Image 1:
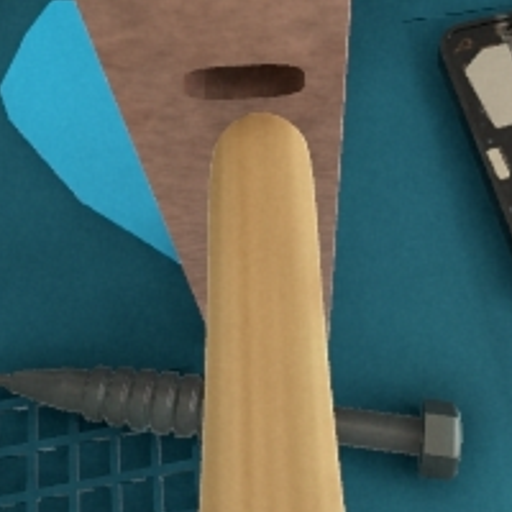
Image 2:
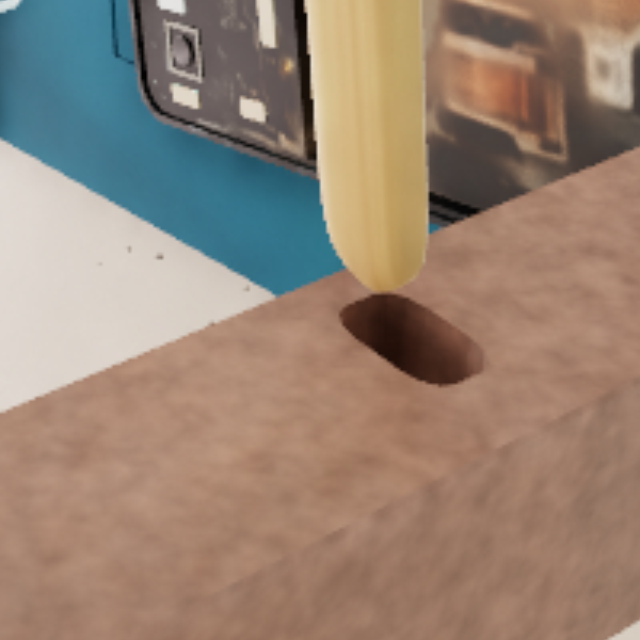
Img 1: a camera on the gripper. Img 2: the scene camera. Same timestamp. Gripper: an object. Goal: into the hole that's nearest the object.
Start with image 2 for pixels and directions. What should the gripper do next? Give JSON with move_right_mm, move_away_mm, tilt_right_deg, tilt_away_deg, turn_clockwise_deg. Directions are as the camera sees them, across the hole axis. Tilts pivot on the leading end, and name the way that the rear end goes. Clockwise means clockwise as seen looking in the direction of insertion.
{"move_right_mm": 3.3, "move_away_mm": 0.8, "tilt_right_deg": 6, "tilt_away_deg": 5, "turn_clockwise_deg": 0}
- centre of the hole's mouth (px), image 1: (243, 82)
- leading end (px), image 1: (259, 118)
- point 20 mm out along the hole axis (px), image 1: (246, 268)
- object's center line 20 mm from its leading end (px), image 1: (265, 311)
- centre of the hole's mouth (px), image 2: (413, 337)
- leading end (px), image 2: (377, 280)
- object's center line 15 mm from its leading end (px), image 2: (368, 124)
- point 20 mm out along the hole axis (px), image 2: (433, 123)
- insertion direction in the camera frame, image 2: [-0.03, 0.88, 0.48]
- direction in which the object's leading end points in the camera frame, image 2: [0.08, 0.83, 0.55]
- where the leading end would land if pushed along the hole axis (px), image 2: (372, 339)
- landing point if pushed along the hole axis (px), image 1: (258, 68)

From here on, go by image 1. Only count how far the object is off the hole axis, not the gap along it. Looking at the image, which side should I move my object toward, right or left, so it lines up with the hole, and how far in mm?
Left, 1.6 mm

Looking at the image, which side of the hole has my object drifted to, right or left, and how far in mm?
Right, 1.6 mm
